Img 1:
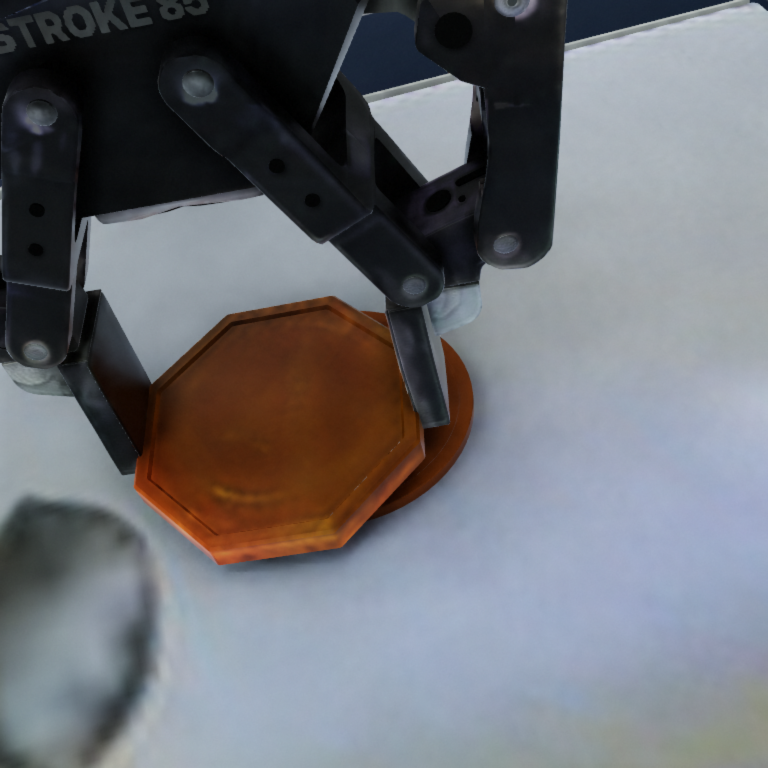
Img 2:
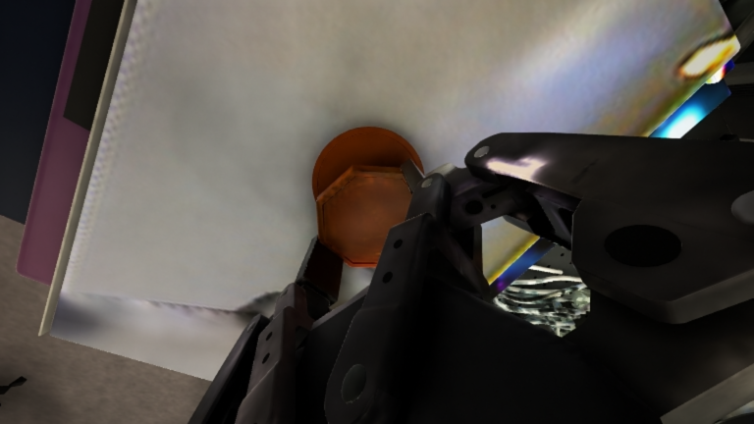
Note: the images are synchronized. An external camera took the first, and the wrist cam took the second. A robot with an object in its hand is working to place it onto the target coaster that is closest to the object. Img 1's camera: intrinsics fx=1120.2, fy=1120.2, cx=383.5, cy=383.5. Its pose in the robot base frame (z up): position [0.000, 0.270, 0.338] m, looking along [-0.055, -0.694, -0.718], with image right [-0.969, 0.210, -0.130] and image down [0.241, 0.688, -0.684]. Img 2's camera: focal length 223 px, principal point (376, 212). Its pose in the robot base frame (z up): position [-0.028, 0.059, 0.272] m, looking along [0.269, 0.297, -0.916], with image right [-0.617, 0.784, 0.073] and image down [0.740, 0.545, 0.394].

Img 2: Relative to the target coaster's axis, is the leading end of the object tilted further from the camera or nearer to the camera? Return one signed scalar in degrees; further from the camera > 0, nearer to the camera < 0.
-7
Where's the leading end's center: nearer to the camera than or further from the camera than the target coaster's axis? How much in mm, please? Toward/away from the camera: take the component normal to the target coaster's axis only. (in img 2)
Further, 17.1 mm
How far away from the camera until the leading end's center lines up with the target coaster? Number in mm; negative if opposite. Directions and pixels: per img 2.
-17.1
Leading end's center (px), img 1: (284, 431)
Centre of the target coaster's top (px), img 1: (332, 405)
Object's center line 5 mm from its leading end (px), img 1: (278, 418)
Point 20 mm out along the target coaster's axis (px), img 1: (317, 345)
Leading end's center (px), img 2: (374, 218)
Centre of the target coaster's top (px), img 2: (369, 186)
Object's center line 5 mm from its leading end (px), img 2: (374, 223)
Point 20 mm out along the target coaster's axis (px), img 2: (370, 198)
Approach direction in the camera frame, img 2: [-0.07, -0.39, 0.92]
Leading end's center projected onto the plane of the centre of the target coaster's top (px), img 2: (373, 213)
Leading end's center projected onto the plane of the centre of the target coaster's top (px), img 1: (291, 455)
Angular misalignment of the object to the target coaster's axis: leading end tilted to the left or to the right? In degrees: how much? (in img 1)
Right, 5°
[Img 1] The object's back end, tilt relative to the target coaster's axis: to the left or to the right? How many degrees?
Left, 5°
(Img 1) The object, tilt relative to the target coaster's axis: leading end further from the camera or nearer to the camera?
Further
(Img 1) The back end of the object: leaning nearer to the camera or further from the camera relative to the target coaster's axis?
Nearer
